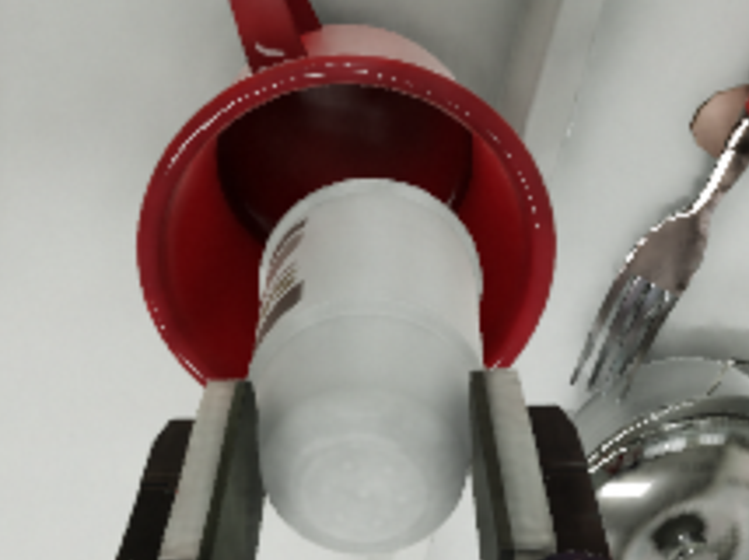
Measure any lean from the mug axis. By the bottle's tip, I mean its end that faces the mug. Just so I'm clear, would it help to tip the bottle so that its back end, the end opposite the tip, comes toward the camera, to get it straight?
No

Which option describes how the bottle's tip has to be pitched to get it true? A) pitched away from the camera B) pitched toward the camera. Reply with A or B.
B

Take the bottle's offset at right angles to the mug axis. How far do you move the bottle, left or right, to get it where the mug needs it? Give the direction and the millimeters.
5 mm left
